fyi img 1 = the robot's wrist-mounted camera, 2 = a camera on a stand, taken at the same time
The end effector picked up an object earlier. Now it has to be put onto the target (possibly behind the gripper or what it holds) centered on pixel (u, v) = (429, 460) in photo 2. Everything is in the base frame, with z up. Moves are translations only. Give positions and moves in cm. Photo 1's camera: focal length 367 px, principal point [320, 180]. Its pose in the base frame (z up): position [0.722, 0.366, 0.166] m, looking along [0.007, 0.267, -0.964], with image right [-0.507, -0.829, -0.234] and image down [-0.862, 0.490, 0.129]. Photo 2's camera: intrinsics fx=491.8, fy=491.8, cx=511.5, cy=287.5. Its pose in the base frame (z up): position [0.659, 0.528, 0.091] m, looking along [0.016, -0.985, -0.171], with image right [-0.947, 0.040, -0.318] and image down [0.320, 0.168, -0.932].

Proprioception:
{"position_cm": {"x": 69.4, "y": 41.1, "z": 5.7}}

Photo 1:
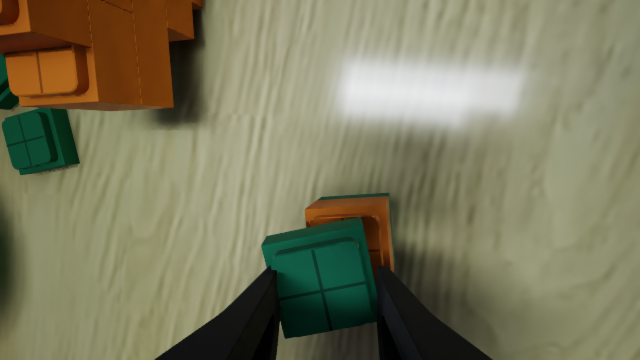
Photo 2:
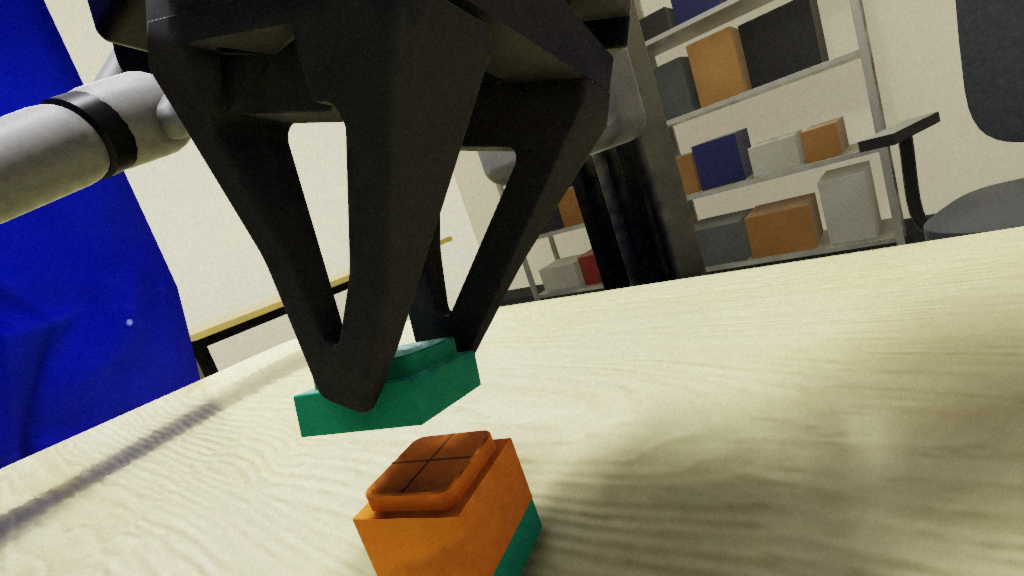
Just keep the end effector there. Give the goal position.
{"x": 69.4, "y": 41.1, "z": 5.7}
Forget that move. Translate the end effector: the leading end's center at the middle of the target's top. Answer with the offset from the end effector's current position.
{"x": -0.1, "y": -0.5, "z": -1.7}
